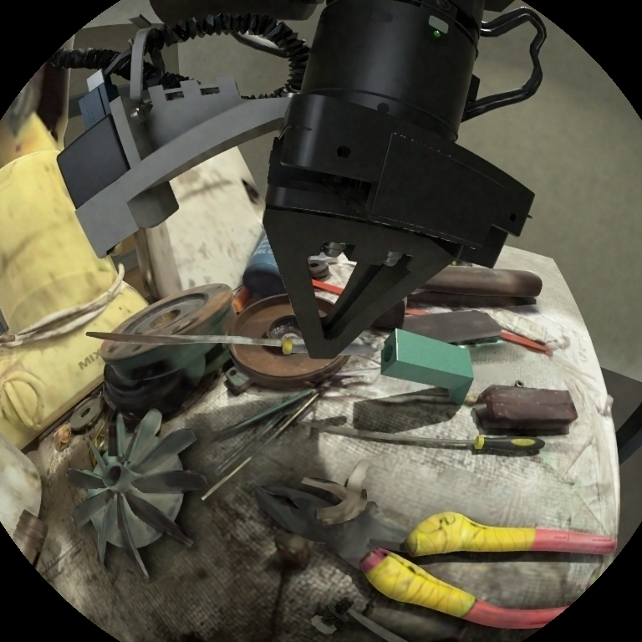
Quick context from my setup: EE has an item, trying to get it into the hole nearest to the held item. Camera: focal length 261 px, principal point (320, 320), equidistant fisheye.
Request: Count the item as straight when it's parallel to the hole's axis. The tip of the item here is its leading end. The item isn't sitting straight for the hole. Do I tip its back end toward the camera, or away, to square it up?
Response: Away
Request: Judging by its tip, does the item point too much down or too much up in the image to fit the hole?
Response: up
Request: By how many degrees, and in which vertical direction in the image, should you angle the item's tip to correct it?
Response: 13° down
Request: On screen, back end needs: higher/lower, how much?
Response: Higher, 13°
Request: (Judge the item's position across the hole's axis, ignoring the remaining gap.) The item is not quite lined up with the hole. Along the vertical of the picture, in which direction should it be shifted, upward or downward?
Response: Downward
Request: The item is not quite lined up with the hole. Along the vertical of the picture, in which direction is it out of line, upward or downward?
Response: Upward
